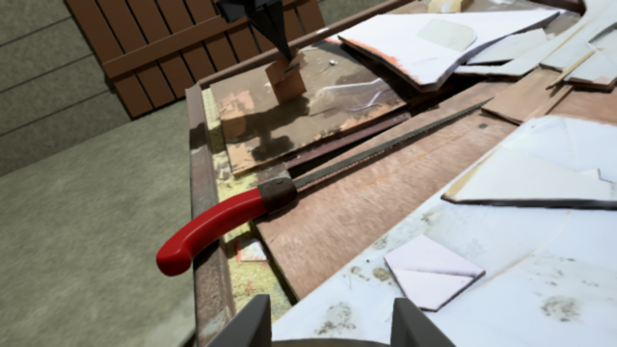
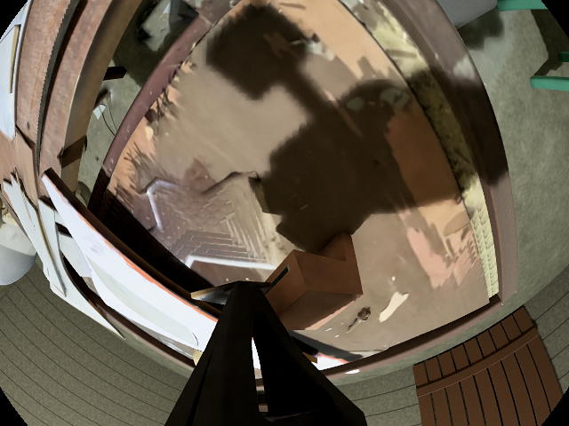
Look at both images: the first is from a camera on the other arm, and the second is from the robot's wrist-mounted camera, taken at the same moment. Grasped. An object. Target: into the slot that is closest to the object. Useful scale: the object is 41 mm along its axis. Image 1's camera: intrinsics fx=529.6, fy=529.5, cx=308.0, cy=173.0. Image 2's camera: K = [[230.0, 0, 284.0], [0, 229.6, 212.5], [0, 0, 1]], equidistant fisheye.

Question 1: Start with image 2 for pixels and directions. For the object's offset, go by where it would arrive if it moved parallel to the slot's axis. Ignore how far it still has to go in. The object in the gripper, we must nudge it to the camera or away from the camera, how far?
To the camera, 3.5 mm.
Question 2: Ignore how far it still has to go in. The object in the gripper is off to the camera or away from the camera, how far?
Away from the camera, 3.5 mm.
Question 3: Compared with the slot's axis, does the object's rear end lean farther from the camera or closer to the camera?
Closer
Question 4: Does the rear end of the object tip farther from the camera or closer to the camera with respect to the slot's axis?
Closer
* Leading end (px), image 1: [294, 63]
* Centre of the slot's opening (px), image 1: [291, 67]
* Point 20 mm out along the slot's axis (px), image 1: [295, 64]
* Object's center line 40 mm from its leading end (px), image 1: [300, 51]
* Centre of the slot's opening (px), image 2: [274, 282]
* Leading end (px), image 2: [266, 292]
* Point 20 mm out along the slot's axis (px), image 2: [240, 277]
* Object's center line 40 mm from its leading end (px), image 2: [193, 296]
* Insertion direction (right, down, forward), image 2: [0.81, 0.29, 0.51]
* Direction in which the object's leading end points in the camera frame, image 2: [0.77, 0.13, 0.63]
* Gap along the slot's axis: 2.2 mm
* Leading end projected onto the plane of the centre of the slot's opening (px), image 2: [269, 292]
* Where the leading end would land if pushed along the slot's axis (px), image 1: [294, 63]
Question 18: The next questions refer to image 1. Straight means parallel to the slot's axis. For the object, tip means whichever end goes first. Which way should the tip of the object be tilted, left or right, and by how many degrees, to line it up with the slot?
Left, 4.3 degrees
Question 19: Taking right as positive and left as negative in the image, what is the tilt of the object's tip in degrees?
4.3°
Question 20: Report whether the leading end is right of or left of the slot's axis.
Right
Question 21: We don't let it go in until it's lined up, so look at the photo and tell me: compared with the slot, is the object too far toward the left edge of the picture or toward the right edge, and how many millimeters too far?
Toward the right edge, 3.9 mm
